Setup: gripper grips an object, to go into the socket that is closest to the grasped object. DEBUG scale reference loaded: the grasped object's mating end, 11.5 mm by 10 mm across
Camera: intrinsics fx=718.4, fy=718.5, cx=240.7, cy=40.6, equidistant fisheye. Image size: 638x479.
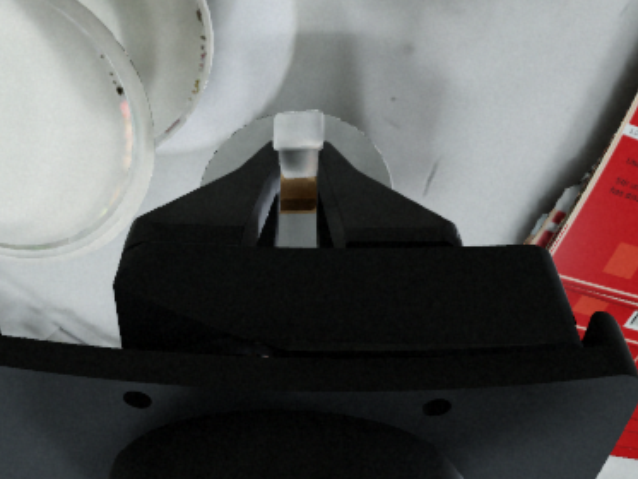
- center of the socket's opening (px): (295, 193)
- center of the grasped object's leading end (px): (300, 163)
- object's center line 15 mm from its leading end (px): (298, 144)
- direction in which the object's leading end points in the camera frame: [0.11, 0.47, 0.88]
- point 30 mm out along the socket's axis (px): (289, 145)
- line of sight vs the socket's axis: 25.3 degrees
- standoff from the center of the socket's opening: 18.5 mm
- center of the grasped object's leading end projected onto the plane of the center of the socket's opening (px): (303, 191)
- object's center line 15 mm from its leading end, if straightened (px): (297, 136)
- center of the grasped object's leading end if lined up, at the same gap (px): (291, 165)

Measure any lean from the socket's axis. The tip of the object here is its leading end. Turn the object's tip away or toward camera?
toward

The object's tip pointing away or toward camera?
away

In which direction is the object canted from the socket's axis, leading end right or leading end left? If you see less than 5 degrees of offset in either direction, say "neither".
neither
